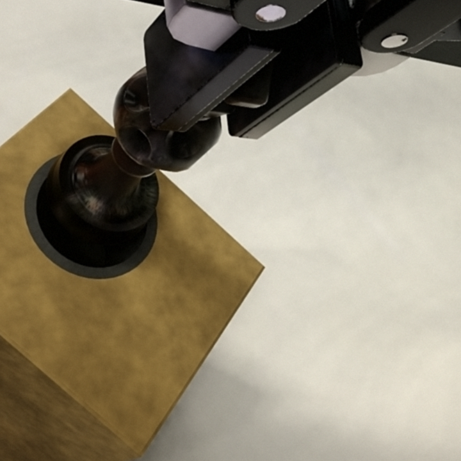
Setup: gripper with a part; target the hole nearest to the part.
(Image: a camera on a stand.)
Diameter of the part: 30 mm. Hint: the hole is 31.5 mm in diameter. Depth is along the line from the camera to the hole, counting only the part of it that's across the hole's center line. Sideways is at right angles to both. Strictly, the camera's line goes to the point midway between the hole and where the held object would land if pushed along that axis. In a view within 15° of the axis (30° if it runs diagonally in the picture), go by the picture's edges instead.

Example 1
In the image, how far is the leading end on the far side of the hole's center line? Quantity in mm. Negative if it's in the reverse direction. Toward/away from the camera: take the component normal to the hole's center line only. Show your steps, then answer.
Leading end at (98, 195), hole at (93, 212)
Gap along the axis ≈ 0.6 mm
Pushed straight in, it lands at (97, 196)
Its miss has a component of 15.0 px away from the camera
Scale that way ≈ 3.16 px/mm
Offset = 15.0 / 3.16 = 4.7 mm
=> 4.7

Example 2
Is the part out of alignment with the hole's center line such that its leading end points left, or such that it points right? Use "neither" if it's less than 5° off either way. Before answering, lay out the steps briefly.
Leading end at (98, 195)
30 mm back along its center line: (143, 146)
If it were straight, that would be at (142, 146)
The difference has a component of 1.0 px right
At about 4.09 px/mm, that's 1.0 / 4.09 = 0.2 mm
Its tail end leans asin(0.2 / 30) = 0° that way
=> neither

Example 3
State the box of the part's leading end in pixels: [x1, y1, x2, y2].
[44, 146, 148, 246]

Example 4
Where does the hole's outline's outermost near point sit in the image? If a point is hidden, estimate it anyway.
(58, 252)
